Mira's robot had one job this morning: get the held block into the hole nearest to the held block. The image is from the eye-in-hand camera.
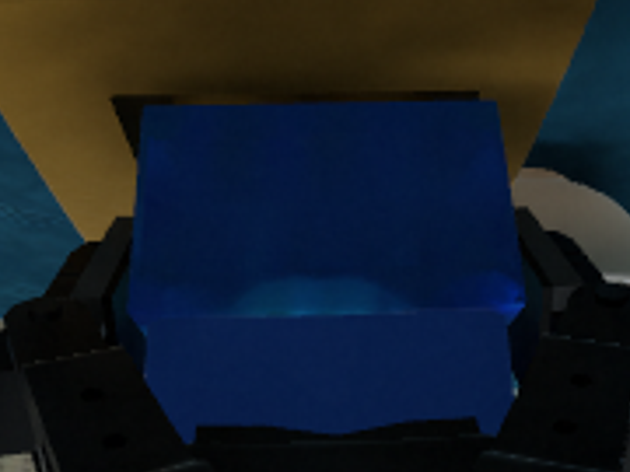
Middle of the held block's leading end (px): [319, 181]
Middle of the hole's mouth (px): [298, 176]
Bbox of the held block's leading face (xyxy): [141, 99, 499, 239]
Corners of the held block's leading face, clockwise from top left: [141, 105], [499, 99], [447, 234], [188, 239]
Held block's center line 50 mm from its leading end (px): [326, 425]
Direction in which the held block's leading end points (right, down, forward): [-0.02, -0.84, 0.54]
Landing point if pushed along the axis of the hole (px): [319, 168]
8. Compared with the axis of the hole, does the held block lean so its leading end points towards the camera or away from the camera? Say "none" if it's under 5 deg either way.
none
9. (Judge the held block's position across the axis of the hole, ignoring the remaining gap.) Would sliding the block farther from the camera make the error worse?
No
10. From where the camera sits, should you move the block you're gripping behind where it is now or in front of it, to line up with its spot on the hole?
Behind
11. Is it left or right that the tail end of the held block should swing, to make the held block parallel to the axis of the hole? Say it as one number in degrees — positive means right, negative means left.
-1
